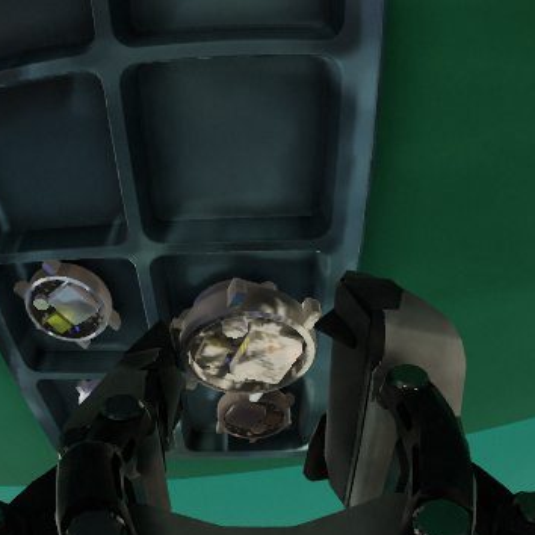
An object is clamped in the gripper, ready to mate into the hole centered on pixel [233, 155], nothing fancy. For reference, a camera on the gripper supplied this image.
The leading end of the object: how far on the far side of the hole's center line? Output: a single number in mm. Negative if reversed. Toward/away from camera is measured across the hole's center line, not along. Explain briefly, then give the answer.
Leading end at [247, 330], hole at [233, 155]
Gap along the axis ≈ 38.9 mm
Pushed straight in, it lands at [244, 251]
Its miss has a component of 96.1 px further from the camera
Scale that way ≈ 2.7 px/mm
Offset = 96.1 / 2.7 = 35.6 mm
=> 35.6
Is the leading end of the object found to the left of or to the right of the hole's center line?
right
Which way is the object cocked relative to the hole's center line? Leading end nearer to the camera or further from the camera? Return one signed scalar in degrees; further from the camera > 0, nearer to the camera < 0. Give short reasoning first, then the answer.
If it were straight, the object would be seen about 44° from end-on
It's seen about 49° from end-on
Its back end leans 49 - 44 = 5° further from the camera, so its leading end points nearer to the camera
=> -5
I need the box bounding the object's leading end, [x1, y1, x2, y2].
[183, 283, 311, 368]
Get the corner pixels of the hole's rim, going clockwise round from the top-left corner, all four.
[117, 65], [342, 57], [329, 238], [145, 244]
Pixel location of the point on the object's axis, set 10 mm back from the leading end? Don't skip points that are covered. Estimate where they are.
[248, 358]
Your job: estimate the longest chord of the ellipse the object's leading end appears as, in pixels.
128 px
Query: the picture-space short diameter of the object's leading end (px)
86 px
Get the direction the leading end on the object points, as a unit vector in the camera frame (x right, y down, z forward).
[0.00, -0.72, 0.69]
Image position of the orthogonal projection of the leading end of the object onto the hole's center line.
[234, 219]
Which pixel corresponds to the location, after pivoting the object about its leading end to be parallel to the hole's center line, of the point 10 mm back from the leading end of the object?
[247, 356]
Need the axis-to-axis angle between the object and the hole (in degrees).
5°
